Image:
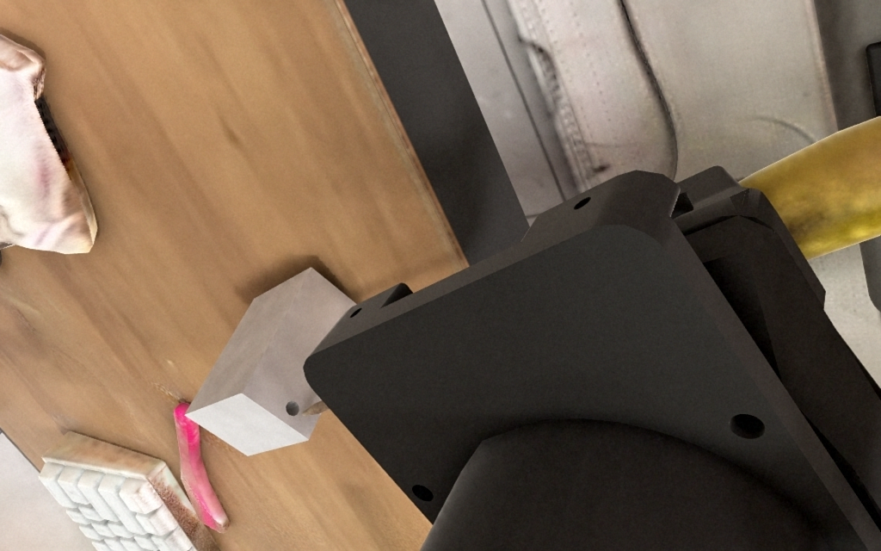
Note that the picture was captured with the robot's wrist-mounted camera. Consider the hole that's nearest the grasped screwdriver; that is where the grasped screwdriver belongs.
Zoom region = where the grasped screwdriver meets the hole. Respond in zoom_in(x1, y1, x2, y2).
zoom_in(260, 370, 360, 470)
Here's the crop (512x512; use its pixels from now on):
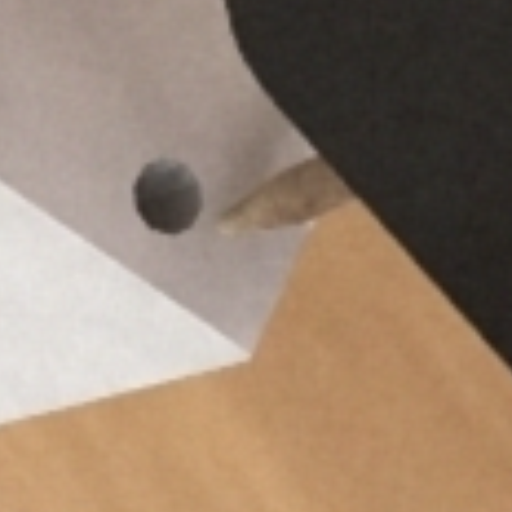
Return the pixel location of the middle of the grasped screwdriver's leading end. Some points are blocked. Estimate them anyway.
(226, 225)
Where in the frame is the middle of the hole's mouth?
(167, 196)
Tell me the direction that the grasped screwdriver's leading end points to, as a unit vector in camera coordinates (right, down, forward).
[-0.73, 0.37, 0.57]
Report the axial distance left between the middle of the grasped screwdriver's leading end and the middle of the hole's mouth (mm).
0.2
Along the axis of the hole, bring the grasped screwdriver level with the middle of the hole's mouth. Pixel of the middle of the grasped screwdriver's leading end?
(225, 225)
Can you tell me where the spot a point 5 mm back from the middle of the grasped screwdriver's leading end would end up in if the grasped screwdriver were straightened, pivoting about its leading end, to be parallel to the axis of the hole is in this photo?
(265, 213)
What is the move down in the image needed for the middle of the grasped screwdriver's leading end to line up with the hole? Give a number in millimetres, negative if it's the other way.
-3.1
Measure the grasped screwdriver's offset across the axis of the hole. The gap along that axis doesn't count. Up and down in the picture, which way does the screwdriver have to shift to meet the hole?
Up
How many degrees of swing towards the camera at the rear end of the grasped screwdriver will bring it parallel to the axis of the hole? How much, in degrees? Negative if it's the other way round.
8
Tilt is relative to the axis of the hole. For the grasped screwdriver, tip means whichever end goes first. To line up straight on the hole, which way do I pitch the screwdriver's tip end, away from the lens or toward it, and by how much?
Away from the lens, 8°
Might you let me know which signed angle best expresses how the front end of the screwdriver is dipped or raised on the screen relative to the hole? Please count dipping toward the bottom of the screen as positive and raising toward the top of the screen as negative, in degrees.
+4°
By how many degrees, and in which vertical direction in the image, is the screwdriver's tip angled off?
4° down
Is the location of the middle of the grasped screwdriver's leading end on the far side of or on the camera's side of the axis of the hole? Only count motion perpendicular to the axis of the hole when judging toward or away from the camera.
Far side
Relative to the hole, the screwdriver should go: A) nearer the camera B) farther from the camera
A
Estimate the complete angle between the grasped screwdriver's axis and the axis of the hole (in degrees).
9
